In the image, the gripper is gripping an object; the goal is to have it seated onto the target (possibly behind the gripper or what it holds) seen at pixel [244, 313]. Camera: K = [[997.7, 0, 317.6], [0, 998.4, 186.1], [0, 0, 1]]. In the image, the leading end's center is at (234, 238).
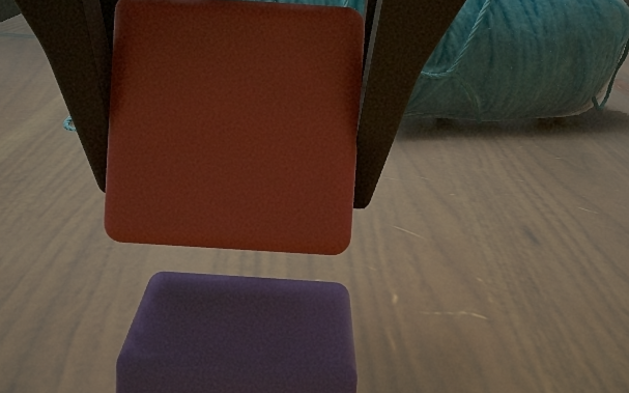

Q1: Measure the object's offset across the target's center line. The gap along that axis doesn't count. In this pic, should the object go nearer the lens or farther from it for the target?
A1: Nearer
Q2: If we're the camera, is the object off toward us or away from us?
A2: away from us
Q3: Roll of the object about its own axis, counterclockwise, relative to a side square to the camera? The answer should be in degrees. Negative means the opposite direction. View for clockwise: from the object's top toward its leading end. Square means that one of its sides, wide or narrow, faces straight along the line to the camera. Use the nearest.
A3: -4
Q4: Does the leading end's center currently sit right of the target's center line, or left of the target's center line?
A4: left
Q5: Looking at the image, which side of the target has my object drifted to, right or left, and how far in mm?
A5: Left, 2.7 mm
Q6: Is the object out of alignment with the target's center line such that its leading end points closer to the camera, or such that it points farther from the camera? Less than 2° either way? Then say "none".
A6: closer
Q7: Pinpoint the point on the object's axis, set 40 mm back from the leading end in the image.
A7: (246, 22)
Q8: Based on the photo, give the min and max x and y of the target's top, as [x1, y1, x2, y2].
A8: [117, 266, 356, 369]
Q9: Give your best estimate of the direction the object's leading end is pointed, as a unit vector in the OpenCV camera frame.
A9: [-0.06, 1.00, 0.05]
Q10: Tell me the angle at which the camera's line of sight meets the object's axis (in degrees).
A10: 84°
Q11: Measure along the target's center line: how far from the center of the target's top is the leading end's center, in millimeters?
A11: 14.1 mm
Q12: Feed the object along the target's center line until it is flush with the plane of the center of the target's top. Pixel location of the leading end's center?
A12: (230, 307)
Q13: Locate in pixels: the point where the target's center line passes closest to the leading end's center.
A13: (248, 243)
